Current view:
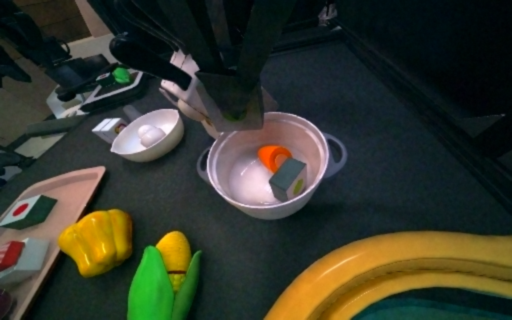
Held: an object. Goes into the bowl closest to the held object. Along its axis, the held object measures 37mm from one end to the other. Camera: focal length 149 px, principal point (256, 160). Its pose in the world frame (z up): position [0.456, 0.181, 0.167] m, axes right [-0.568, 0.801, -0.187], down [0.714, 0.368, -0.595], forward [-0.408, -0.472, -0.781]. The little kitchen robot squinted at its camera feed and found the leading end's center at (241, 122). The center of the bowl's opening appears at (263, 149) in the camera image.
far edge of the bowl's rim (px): (253, 116)
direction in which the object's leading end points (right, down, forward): [0.16, 0.59, 0.79]
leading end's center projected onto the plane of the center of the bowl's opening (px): (250, 150)

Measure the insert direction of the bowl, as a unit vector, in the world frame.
[0.00, 0.00, -1.00]

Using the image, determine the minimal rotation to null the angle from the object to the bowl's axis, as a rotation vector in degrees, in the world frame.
[2, 0, 0]

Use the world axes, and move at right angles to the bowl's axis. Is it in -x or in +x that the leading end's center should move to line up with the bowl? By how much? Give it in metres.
-x, 0.0068 m

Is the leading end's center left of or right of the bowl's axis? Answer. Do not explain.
left

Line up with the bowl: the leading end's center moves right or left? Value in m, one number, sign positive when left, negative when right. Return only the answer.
-0.0123

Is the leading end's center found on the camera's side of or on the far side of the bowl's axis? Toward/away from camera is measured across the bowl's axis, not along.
far side

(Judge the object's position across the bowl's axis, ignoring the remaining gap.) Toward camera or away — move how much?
3.2 mm toward the camera.

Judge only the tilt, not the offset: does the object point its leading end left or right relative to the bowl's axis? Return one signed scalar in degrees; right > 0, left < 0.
-2
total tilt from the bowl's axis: 2°
